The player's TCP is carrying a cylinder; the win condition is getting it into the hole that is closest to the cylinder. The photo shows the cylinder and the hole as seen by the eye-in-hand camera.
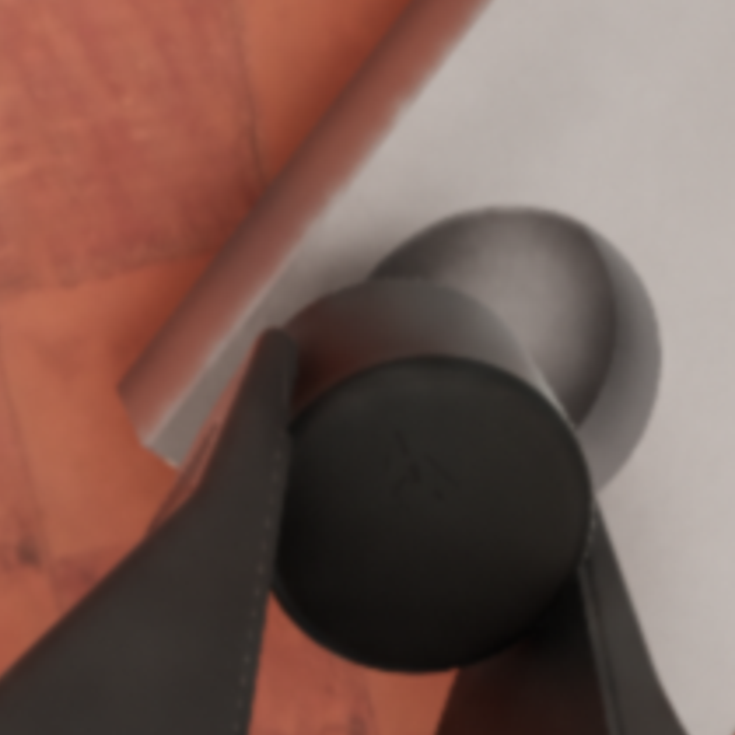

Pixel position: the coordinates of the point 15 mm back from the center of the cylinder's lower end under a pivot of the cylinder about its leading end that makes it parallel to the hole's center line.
[432, 478]

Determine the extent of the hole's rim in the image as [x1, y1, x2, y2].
[329, 205, 660, 539]

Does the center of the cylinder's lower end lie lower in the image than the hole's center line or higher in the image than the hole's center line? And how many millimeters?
Lower, 2.4 mm

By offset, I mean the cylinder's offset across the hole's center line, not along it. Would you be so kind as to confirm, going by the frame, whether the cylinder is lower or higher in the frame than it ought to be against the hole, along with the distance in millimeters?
Lower, 2.4 mm

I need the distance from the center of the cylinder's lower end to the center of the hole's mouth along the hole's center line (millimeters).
4.5 mm

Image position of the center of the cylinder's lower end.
[391, 425]

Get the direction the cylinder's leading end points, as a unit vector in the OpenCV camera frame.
[-0.15, -0.40, 0.90]

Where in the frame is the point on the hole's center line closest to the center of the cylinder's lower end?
[511, 390]

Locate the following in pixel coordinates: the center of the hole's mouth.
[497, 376]

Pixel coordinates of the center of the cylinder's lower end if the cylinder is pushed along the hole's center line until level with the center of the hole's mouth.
[380, 410]

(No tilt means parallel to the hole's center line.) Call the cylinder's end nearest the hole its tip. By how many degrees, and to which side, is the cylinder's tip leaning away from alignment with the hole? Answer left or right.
6.6 degrees, right

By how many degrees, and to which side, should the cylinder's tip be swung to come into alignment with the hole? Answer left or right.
6.6 degrees, left

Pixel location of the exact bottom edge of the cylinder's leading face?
[392, 565]

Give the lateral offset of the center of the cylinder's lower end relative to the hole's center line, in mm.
11.9 mm
